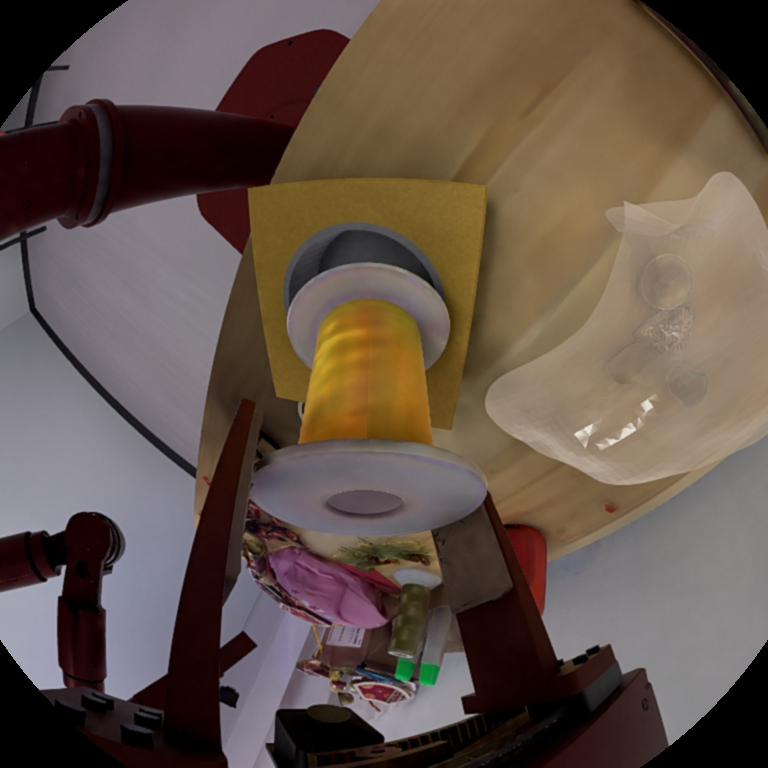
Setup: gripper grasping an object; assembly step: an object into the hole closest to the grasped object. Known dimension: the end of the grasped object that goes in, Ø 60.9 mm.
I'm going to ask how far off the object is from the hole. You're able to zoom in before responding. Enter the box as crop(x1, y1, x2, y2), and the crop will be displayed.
crop(160, 150, 570, 560)
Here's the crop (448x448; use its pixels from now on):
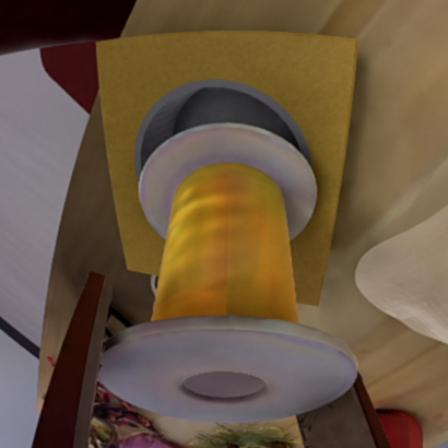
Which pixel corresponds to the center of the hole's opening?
(216, 172)
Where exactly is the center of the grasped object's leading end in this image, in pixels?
(227, 199)
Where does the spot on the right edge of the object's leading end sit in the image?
(316, 194)
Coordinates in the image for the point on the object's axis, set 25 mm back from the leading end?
(224, 254)
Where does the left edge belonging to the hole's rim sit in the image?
(141, 167)
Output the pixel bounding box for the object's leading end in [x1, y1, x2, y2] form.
[139, 121, 316, 255]
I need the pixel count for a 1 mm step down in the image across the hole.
2.4
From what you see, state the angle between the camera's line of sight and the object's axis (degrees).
41
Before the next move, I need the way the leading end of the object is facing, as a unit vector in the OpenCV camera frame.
[-0.01, -0.76, 0.65]
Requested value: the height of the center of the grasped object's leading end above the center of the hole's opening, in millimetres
15.4
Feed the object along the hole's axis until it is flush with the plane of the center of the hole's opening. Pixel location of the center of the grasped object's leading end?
(239, 182)
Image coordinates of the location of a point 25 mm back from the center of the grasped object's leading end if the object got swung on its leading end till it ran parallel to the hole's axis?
(201, 235)
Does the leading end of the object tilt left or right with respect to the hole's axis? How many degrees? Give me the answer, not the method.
15 deg left
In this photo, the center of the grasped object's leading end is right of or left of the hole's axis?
right
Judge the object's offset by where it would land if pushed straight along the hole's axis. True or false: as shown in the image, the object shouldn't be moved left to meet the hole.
False
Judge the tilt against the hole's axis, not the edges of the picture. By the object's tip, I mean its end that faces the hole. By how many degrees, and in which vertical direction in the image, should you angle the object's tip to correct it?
15° down
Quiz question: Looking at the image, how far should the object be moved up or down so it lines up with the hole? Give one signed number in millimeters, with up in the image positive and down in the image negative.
+3.2 mm
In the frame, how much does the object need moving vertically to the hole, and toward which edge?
3.2 mm, toward the top edge
